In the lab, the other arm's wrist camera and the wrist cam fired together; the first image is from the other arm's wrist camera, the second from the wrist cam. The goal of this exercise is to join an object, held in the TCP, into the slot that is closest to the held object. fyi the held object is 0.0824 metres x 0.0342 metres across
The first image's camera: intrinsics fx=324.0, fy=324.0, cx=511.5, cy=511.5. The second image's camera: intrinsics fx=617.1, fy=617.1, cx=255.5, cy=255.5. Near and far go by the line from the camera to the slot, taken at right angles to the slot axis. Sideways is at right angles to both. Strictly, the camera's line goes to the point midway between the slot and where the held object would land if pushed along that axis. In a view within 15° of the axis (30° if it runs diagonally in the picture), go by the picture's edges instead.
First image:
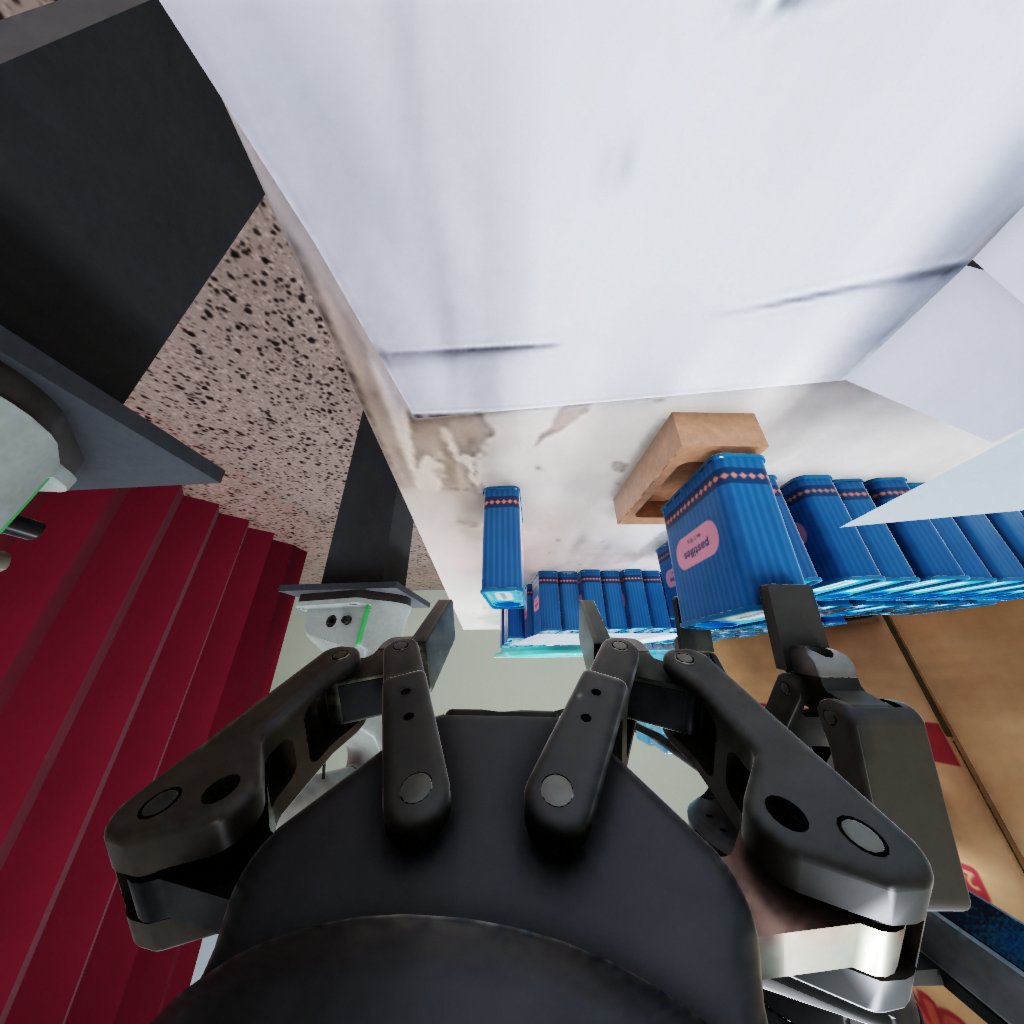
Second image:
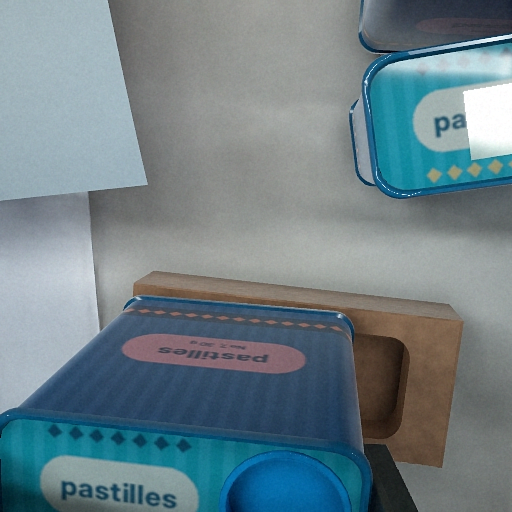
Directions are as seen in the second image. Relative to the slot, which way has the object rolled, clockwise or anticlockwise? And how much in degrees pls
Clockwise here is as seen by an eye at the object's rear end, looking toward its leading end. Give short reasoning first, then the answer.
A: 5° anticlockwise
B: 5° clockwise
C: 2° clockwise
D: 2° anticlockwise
Across its leading end, its midline runs from (124, 337) to (351, 358)
Matched to the slot, that would run from (124, 334) to (351, 362)
So it's rolled about 2° anticlockwise
Final answer: D
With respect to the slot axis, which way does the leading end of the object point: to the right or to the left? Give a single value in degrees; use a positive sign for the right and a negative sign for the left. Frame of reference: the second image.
-1
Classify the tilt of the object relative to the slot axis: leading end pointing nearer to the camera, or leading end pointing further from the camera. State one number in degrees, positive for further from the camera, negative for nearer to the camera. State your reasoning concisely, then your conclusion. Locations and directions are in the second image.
If it were straight, the object would be seen about 19° from end-on
It's seen about 22° from end-on
Its rear end leans 22 - 19 = 3° further from the camera, so its leading end points nearer to the camera
Final answer: -3
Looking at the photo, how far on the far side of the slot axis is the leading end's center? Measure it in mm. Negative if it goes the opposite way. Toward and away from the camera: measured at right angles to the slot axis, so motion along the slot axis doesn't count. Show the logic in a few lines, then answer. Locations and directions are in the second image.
The second image: leading end at (235, 347), slot at (285, 376)
The first image: leading end at (705, 487), slot at (677, 493)
Let g be the gap along the axis, d the offset away from the second image's camera, and s the offset to the right in the second image
s ≈ -20.1 mm
In the second image it looks -6.0 mm out along the axis: 0.34 g + 0.93 d + 0.12 s = -6.0
In the first image it looks -0.2 mm out along the axis: 0.9 g - 0.31 d + 0.3 s = -0.2
Solving: g = 4.6 mm, d = -5.5 mm
Final answer: -5.5
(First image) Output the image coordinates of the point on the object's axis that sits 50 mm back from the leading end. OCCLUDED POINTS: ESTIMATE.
(721, 553)
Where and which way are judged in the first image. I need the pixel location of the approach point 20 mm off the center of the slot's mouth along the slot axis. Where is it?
(684, 517)
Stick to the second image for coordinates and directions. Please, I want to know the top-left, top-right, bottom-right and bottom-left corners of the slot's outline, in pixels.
(172, 311), (412, 339), (398, 442), (165, 410)
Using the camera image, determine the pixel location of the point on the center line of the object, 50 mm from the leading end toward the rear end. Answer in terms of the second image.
(209, 411)
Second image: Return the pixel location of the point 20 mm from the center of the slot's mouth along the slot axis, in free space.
(281, 396)
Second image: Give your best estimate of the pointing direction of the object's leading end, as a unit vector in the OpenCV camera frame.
[0.11, -0.21, 0.97]
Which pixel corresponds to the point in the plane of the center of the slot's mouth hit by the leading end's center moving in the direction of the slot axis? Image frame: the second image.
(237, 344)
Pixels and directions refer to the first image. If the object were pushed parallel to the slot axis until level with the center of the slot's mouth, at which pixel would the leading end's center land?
(703, 481)
